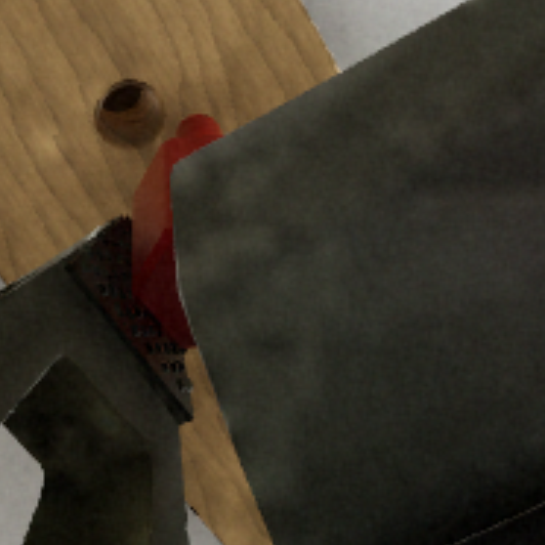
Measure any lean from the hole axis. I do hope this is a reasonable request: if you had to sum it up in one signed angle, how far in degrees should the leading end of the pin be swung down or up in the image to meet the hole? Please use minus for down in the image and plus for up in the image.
-11°
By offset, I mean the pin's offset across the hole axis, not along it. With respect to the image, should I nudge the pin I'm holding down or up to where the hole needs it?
up
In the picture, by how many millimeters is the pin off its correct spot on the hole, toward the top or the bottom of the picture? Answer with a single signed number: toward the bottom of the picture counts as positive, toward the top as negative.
+1.1 mm
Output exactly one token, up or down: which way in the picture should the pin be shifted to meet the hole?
up
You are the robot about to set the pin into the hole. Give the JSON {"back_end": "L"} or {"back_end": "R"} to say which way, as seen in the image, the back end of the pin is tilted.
{"back_end": "L"}
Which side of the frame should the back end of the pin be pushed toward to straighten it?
Right
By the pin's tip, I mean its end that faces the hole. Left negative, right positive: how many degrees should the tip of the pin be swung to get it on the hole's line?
-7°
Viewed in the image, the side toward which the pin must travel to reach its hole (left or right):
Left
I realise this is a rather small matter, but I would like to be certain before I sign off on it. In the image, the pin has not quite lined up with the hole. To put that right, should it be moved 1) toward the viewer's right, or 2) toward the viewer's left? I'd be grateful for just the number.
2
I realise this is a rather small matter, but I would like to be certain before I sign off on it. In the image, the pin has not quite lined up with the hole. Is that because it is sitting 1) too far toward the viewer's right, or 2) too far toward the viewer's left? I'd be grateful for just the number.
1
